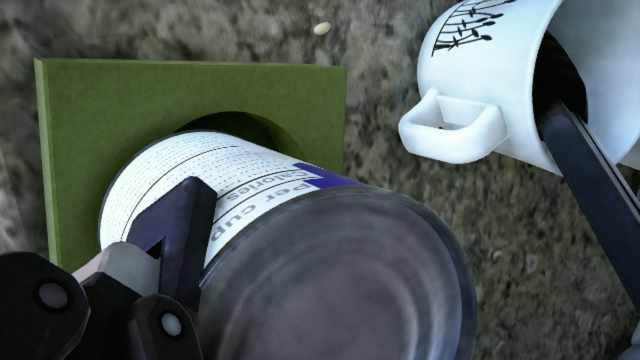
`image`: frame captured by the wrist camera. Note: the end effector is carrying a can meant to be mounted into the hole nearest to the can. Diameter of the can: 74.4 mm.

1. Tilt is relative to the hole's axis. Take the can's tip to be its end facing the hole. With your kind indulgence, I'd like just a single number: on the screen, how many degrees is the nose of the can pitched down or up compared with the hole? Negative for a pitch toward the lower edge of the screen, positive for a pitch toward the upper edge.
-2°

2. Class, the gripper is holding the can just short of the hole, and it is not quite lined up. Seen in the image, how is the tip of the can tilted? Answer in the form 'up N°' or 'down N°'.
down 2°

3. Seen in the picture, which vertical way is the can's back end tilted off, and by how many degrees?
Up, 2°

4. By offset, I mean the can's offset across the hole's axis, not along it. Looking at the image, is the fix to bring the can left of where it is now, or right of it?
The fix is to bring it right.

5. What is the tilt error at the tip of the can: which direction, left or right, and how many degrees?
Right, 2°

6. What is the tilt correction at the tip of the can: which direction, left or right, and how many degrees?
Left, 2°

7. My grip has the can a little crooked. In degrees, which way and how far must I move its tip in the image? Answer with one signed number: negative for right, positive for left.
2°

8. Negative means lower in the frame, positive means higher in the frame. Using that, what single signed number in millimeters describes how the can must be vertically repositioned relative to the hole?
+4.6 mm

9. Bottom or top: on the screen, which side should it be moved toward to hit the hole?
top

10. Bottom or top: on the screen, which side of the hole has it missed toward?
bottom
